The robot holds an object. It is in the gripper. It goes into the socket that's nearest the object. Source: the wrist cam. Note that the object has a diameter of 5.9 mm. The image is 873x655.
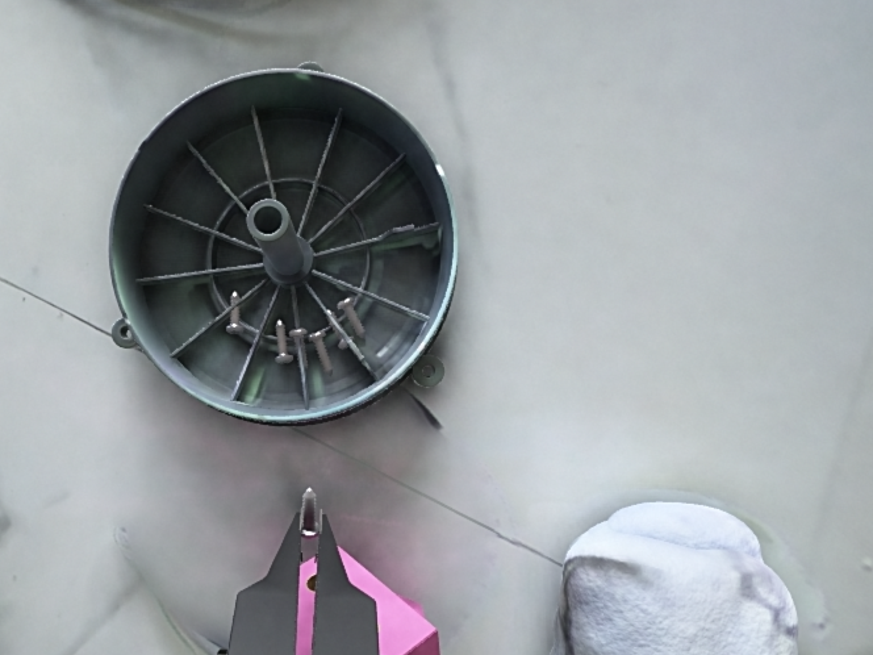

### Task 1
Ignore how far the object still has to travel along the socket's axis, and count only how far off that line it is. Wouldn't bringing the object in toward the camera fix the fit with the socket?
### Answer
No
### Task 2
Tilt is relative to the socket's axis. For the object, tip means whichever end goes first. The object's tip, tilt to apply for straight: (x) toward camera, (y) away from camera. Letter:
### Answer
x
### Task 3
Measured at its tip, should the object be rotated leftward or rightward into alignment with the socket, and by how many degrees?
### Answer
Rightward, 9°
